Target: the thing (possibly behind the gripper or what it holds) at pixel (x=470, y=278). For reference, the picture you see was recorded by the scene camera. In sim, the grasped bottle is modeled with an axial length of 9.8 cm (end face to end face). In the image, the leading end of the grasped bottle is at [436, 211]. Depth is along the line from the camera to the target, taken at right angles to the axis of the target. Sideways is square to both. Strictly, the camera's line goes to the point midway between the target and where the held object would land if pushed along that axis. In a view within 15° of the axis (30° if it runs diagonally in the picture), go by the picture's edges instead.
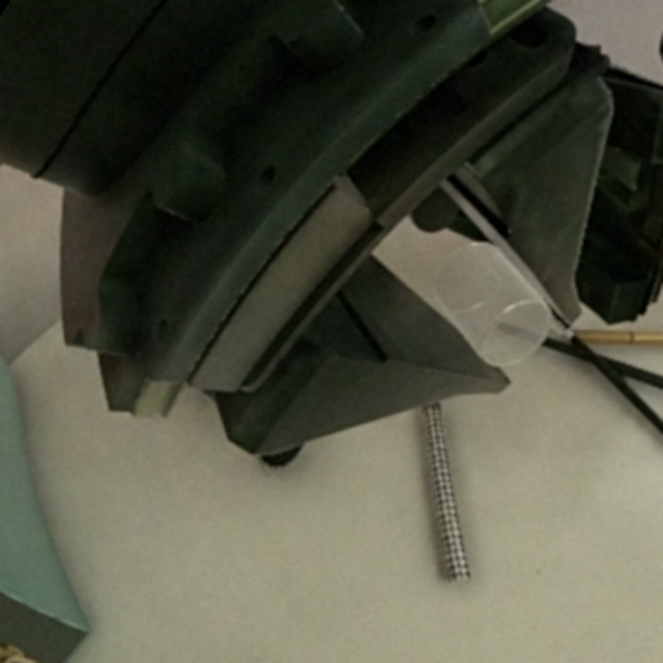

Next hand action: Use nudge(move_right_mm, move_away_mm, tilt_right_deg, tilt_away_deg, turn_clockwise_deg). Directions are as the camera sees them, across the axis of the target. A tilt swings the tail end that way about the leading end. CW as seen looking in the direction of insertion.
nudge(-5.2, 7.0, 1, 1, 0)
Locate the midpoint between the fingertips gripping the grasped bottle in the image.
[364, 161]
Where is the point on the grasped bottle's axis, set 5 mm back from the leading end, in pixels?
[430, 205]
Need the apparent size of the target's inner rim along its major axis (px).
78 px
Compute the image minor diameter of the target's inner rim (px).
56 px
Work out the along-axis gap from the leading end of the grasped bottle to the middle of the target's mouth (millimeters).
25.5 mm
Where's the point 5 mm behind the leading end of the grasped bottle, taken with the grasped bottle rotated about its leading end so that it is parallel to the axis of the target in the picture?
[431, 205]
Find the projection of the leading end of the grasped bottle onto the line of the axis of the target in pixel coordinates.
[435, 236]
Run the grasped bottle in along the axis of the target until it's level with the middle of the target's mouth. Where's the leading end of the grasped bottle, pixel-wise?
[472, 251]
